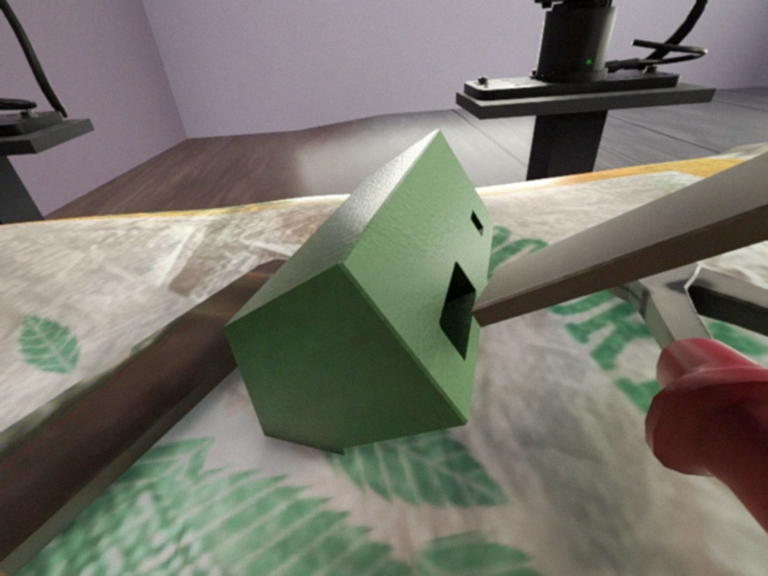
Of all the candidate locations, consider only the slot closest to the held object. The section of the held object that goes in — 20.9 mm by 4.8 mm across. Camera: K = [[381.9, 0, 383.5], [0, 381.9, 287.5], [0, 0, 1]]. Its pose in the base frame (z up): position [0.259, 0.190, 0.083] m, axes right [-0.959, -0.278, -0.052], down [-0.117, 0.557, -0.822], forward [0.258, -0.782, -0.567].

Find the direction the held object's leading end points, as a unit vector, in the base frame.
[0.76, -0.17, -0.62]

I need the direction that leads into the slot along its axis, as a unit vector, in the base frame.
[0.83, 0.00, -0.55]

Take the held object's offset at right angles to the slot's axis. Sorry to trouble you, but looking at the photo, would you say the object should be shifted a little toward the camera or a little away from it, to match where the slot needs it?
toward

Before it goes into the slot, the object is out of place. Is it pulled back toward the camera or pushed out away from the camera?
Pushed out

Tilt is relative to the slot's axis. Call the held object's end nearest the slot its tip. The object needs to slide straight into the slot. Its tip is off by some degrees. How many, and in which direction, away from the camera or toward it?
11.5 degrees, away from the camera.

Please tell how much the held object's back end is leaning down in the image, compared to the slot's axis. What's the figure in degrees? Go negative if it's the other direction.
0.3

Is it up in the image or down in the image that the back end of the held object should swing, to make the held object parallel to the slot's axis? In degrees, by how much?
0.3° up

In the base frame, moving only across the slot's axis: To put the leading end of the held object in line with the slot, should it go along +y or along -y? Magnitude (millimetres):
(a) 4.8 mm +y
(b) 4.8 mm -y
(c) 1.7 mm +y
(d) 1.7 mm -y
a

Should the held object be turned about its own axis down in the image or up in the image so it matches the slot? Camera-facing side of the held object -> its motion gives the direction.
down

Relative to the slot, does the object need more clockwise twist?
No.
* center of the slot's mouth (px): [460, 305]
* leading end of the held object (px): [487, 295]
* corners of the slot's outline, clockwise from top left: [455, 259], [476, 290], [465, 361], [438, 325]
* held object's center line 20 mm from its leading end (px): [570, 265]
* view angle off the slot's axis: 67.4°
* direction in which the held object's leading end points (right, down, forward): [-0.65, 0.33, 0.69]
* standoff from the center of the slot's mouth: 5.2 mm
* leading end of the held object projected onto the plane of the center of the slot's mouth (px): [468, 303]
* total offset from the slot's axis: 5.7 mm
